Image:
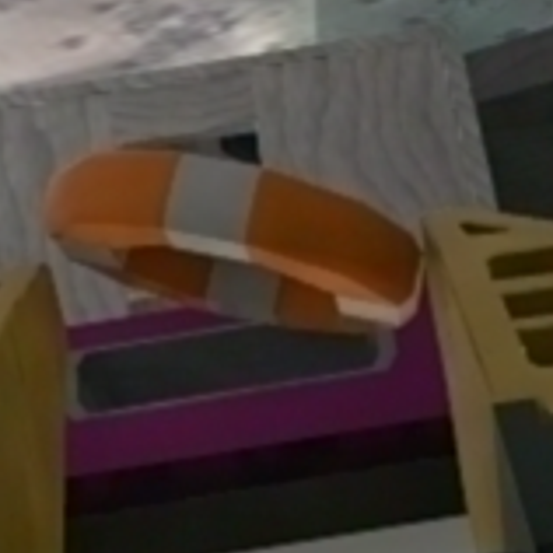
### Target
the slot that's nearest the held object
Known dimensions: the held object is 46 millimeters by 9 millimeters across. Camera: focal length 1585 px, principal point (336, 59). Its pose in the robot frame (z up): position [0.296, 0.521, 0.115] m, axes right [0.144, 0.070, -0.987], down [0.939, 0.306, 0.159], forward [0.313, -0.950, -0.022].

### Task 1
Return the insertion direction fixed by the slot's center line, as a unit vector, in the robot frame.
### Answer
[0.77, -0.63, 0.00]

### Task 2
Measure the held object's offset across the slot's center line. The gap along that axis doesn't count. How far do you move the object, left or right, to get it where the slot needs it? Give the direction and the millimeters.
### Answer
6.6 mm left

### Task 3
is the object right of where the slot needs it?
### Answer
yes

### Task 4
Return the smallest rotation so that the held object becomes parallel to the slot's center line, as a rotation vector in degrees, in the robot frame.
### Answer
[-1, -1, 11]

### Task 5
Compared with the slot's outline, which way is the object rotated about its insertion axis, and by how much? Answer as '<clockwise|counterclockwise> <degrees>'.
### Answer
clockwise 21.2

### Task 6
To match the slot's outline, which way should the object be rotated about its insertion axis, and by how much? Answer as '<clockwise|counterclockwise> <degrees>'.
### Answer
counterclockwise 21.2

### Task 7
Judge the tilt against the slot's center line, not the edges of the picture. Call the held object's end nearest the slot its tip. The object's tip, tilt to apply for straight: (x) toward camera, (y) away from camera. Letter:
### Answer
x

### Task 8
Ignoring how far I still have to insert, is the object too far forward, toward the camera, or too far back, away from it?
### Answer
It's too far forward.

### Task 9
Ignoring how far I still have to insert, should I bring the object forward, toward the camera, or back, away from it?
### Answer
I should bring it back.

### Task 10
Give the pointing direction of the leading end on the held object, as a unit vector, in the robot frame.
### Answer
[0.64, -0.77, -0.01]

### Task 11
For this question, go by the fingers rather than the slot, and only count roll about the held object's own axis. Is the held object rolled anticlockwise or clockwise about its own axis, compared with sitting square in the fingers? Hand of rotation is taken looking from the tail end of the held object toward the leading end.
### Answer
Clockwise
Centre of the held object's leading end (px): (253, 288)
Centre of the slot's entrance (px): (227, 360)
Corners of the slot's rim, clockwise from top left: (74, 354), (372, 305), (382, 366), (78, 416)
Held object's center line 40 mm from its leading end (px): (218, 209)
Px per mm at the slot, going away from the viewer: 6.0
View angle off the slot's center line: 22.8°
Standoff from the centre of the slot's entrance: 32.0 mm
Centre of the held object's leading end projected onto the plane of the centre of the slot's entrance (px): (276, 373)
